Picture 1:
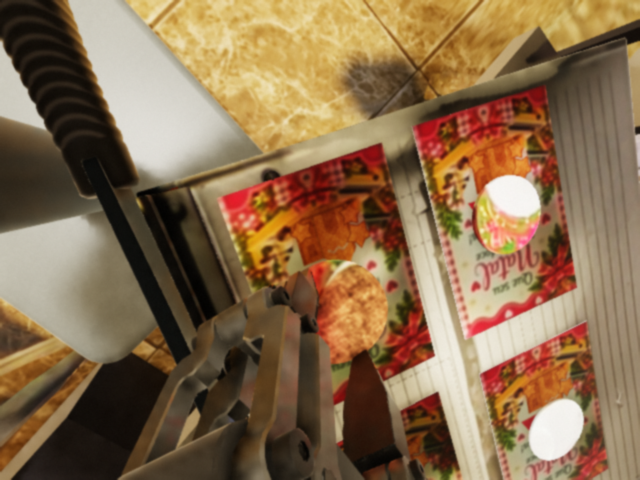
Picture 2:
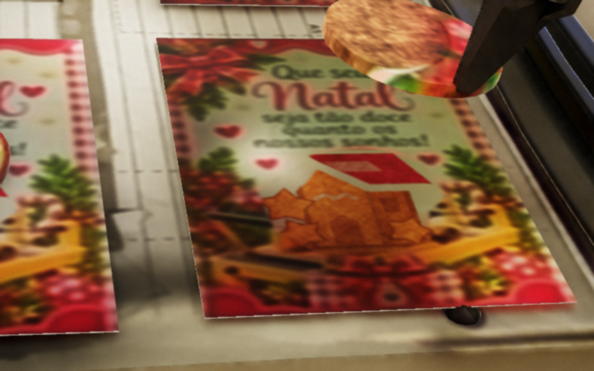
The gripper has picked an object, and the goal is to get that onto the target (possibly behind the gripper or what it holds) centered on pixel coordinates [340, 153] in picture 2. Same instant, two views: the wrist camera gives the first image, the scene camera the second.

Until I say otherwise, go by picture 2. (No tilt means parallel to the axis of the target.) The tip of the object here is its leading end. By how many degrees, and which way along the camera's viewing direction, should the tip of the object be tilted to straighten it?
3° away from the camera
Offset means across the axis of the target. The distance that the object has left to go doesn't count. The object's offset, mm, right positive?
15.5 mm
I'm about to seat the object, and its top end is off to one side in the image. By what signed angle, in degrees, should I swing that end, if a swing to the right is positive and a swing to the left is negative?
-7°
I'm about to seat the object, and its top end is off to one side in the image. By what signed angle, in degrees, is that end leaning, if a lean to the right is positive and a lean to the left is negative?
7°
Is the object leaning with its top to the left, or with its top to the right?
Top to the right
